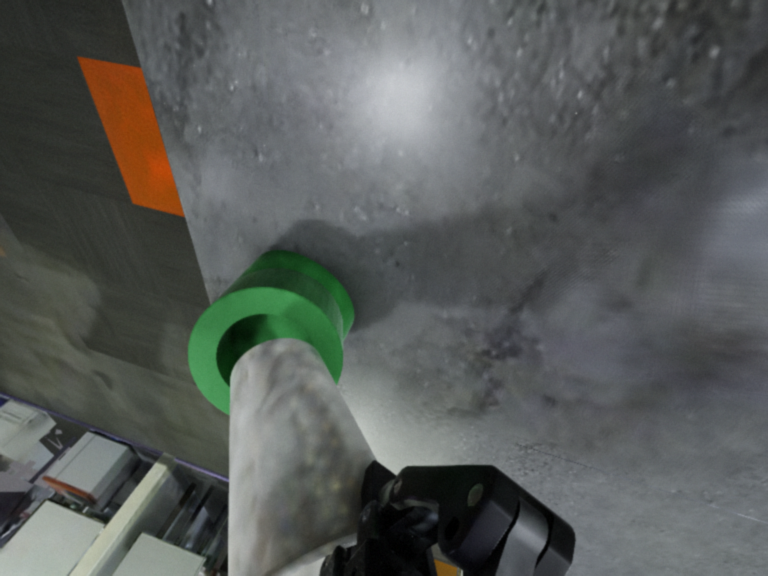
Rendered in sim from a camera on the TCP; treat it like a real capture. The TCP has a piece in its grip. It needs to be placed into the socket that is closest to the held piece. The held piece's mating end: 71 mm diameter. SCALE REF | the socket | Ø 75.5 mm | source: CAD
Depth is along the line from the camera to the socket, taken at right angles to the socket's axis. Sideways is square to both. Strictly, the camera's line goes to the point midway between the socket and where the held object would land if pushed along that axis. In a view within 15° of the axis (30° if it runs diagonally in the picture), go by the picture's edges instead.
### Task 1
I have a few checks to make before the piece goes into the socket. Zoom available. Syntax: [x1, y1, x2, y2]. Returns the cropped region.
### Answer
[60, 156, 480, 576]
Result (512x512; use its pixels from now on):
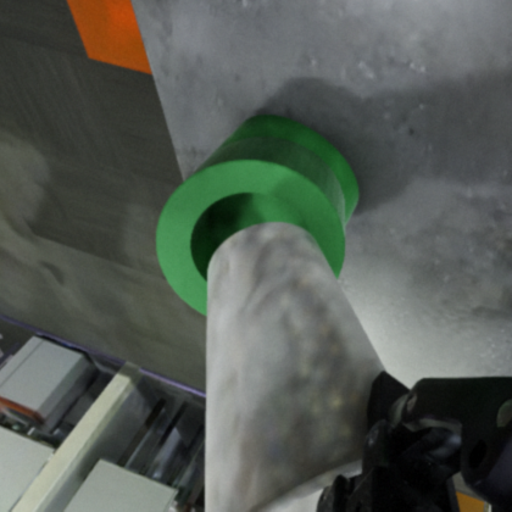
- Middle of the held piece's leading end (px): (265, 263)
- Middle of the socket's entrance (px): (252, 248)
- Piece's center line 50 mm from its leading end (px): (282, 328)
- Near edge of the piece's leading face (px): (285, 220)
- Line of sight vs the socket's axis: 29°
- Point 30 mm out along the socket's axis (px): (242, 272)
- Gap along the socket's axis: 18 mm
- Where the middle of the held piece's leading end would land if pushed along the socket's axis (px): (270, 249)
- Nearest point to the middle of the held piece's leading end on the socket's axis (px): (246, 262)
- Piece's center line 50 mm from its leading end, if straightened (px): (248, 312)
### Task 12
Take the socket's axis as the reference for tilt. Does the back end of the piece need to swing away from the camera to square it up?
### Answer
No
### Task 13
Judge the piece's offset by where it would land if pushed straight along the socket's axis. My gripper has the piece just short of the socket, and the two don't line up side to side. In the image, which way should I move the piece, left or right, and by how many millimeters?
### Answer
Left, 11 mm
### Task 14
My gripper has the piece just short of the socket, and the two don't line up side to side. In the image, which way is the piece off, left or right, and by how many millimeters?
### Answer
Right, 11 mm
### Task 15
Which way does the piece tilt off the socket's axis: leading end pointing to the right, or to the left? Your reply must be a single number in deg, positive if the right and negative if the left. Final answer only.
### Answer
-22
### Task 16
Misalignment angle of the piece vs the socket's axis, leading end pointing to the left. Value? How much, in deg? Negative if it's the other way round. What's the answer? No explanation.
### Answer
22
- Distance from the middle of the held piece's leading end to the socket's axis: 11 mm
